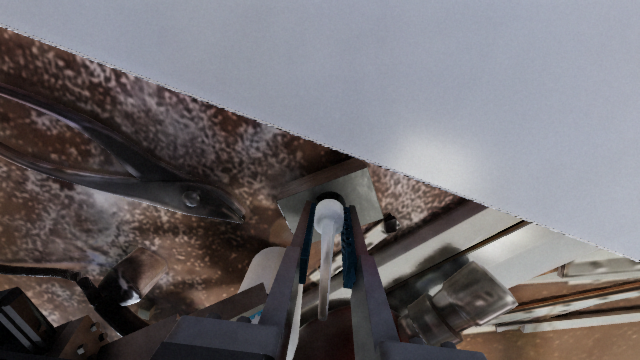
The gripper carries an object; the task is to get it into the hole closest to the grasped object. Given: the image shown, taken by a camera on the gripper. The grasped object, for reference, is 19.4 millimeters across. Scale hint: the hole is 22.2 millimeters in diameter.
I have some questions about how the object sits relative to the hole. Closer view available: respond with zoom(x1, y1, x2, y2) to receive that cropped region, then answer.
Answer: zoom(240, 170, 380, 310)
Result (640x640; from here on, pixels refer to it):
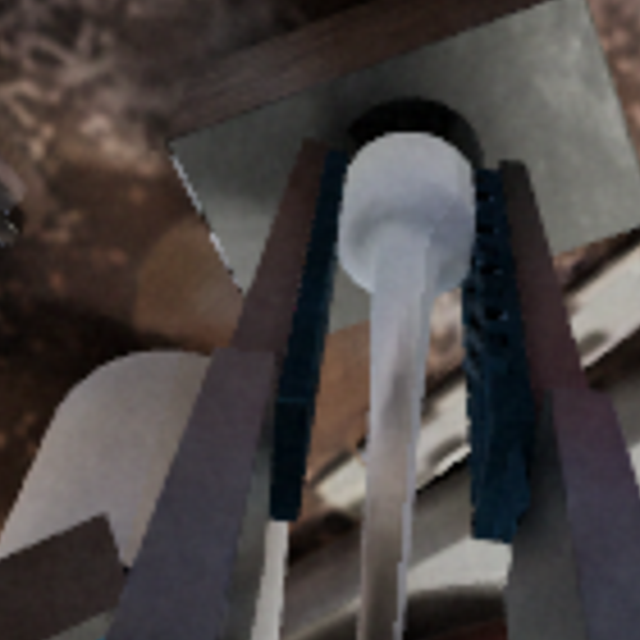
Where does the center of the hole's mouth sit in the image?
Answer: [409, 166]
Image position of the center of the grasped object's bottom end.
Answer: [410, 190]
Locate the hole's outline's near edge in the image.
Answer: [398, 98]
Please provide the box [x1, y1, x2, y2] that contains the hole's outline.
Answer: [335, 97, 483, 231]
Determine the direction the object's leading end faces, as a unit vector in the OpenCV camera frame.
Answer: [0.08, -0.37, 0.93]
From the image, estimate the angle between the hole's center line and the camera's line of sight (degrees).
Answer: 27
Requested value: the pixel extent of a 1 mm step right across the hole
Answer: 6.6
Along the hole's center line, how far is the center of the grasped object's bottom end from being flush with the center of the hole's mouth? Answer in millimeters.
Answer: 7 mm
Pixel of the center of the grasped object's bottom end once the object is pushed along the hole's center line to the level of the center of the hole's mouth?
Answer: [406, 169]
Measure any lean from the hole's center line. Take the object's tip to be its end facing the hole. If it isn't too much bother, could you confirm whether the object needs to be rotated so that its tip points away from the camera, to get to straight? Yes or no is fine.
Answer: Yes
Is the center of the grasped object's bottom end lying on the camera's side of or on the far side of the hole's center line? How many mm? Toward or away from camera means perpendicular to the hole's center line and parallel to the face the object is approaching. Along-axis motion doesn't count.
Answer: 0 mm
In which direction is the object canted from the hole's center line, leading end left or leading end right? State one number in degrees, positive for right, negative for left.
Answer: 7
